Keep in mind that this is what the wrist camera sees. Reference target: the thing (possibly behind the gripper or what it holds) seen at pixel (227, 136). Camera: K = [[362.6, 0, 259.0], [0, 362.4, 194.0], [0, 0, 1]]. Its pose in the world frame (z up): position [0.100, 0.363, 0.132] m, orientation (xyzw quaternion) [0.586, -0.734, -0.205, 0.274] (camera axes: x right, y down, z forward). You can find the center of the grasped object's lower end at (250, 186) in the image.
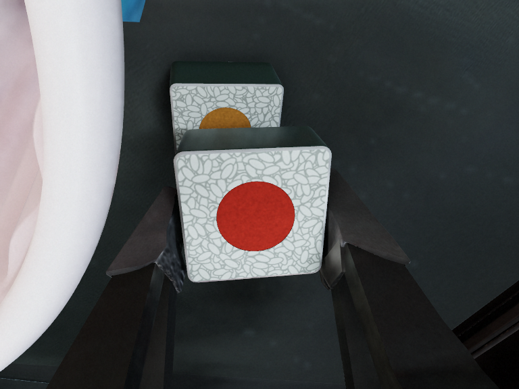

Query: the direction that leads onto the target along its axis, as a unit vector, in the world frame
[0.00, 0.00, -1.00]

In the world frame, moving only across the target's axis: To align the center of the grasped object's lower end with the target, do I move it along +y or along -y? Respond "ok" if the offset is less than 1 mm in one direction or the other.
+y

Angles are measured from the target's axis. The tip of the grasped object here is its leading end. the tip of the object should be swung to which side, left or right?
left

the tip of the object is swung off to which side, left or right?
right

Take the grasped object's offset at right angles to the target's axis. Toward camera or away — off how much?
5.0 mm away from the camera.

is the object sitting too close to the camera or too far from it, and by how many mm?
too far from the camera, 5.0 mm

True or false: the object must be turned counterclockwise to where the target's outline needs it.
False

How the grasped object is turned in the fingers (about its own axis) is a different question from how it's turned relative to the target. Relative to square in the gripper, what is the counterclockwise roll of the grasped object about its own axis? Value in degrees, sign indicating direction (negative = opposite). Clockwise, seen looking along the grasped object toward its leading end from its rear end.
-1

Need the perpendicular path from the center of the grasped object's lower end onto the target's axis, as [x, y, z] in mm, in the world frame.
[5.1, 3.8, 0.0]

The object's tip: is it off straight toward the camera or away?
Away, by 16°.

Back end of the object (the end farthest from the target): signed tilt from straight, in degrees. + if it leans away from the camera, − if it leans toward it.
-16°

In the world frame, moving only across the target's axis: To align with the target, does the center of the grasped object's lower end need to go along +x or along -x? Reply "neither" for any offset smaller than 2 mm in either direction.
+x

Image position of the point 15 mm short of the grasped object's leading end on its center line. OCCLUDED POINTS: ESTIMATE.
(253, 208)

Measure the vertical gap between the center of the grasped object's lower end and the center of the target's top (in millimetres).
23.9
